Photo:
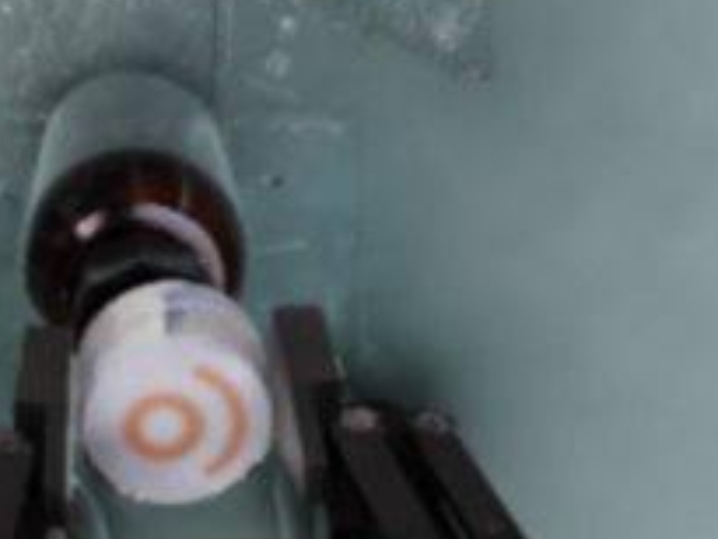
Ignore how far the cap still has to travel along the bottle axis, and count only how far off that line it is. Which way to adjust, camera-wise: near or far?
Near.

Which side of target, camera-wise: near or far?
Far.

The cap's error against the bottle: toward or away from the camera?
Away

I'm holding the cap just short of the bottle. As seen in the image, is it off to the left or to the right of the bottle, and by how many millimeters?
To the right, 2.8 mm
